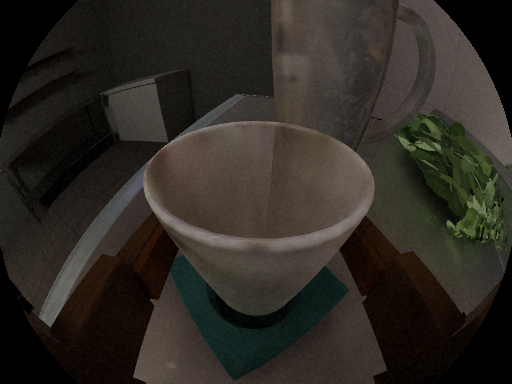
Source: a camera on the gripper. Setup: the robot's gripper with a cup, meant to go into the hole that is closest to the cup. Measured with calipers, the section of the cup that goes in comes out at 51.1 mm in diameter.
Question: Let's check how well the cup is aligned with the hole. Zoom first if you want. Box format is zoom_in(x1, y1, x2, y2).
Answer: zoom_in(120, 90, 380, 350)
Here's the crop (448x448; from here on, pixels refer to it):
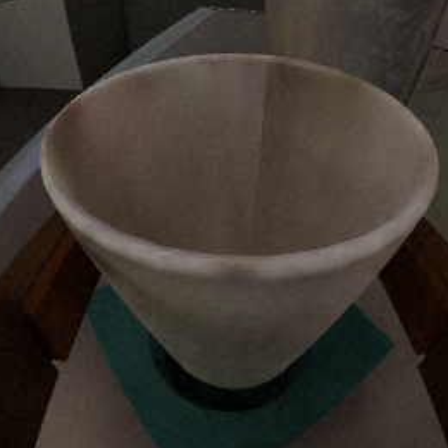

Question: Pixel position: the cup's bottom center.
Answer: (234, 326)

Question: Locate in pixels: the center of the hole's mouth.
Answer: (229, 330)

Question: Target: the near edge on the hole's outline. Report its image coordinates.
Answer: (227, 412)

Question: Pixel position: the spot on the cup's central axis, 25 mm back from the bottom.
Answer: (236, 287)

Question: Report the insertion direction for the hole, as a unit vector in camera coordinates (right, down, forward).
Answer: [-0.01, 0.72, 0.69]

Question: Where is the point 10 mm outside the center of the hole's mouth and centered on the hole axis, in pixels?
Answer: (229, 321)

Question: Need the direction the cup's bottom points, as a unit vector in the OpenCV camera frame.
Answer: [-0.01, 0.79, 0.61]

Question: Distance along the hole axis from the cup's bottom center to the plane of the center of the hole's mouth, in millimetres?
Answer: 5 mm

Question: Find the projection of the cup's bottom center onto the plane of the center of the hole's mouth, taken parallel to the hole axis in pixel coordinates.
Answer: (234, 330)

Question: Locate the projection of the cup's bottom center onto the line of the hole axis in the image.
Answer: (229, 326)

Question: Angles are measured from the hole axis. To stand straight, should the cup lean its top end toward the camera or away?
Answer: toward

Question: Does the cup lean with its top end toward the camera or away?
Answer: away

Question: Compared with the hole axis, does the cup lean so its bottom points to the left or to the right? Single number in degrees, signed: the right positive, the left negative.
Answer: 0
